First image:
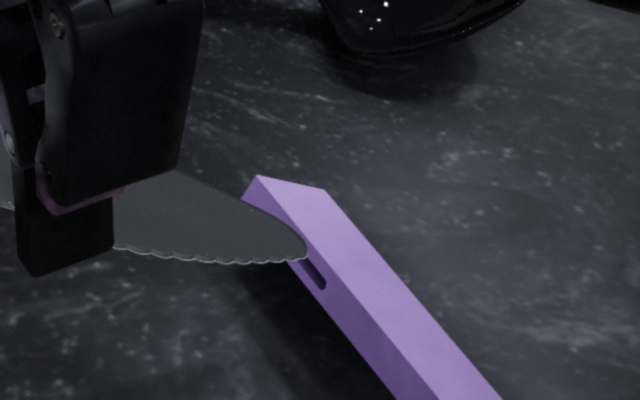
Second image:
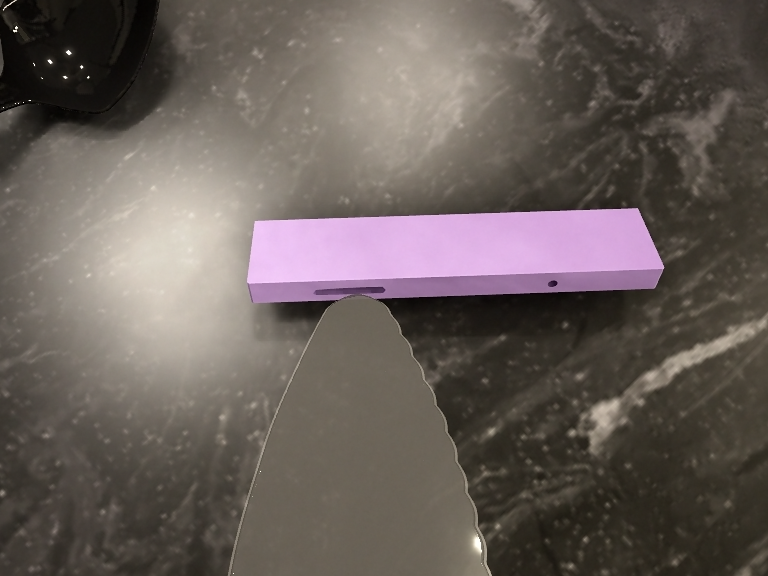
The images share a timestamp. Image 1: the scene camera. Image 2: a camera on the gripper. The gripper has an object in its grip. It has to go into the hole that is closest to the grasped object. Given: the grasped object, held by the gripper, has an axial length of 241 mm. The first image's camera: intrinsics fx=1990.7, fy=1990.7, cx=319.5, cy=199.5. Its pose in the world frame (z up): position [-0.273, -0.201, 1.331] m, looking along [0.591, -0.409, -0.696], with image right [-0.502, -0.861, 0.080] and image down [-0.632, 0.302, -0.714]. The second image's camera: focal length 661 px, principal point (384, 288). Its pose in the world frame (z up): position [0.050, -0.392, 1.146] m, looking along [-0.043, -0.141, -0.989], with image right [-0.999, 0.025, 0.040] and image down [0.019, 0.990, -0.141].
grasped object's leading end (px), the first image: (302, 239)
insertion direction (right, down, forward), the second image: [-0.04, -0.74, 0.67]
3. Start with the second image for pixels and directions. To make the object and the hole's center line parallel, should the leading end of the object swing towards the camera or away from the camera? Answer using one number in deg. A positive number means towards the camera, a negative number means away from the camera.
-0.5
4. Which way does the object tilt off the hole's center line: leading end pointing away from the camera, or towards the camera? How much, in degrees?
0.5° towards
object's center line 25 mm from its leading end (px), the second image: (357, 358)
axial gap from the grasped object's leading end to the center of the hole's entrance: 8.7 mm
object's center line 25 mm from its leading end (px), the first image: (239, 227)
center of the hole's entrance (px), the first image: (303, 260)
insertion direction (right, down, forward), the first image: [0.67, 0.14, 0.73]
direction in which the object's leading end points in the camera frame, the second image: [-0.04, -0.75, 0.66]
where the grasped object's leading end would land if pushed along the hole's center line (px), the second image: (356, 273)
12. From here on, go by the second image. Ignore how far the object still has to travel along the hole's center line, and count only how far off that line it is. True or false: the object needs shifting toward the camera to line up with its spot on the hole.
False
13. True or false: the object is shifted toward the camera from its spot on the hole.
True
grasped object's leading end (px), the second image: (356, 293)
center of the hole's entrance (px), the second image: (349, 291)
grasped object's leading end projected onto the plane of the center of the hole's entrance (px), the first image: (323, 243)
